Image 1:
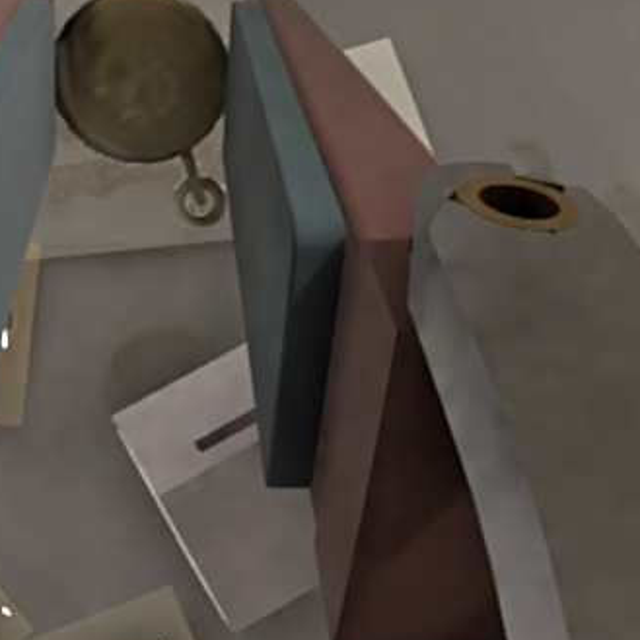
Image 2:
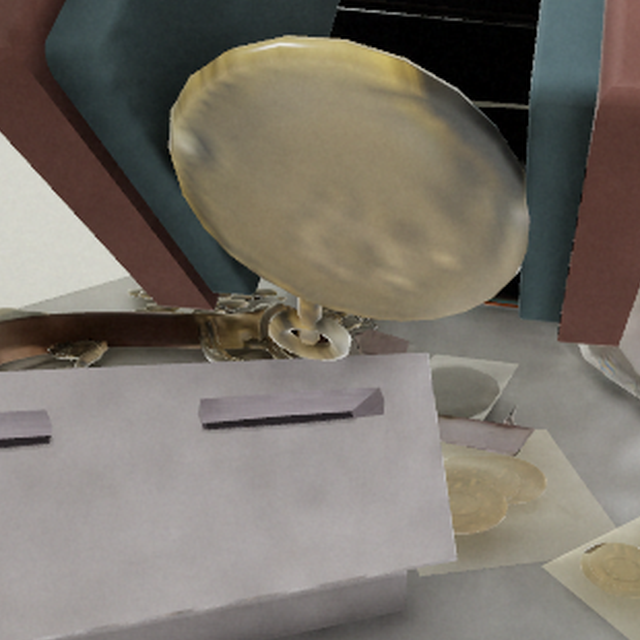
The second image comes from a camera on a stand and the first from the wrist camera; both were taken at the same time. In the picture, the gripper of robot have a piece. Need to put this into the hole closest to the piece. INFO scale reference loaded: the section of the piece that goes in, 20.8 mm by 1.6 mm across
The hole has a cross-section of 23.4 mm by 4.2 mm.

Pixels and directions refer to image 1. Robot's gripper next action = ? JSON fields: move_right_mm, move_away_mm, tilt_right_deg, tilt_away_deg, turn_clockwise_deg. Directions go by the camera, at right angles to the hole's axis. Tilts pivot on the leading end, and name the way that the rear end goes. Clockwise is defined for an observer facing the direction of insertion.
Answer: {"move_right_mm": -2.5, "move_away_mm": -0.1, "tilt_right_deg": 1, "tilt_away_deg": 9, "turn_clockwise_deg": -20}
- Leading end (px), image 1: [210, 225]
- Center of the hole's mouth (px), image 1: [271, 405]
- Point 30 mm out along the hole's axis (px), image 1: [178, 205]
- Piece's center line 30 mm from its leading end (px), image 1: [106, 6]
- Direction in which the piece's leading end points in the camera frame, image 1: [0.39, 0.81, 0.43]
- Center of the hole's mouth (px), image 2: [296, 407]
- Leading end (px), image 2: [304, 353]
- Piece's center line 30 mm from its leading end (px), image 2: [403, 99]
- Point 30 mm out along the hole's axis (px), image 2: [340, 344]
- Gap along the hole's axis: 26.0 mm
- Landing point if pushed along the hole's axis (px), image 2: [276, 405]
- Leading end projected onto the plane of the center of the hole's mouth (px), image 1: [288, 398]
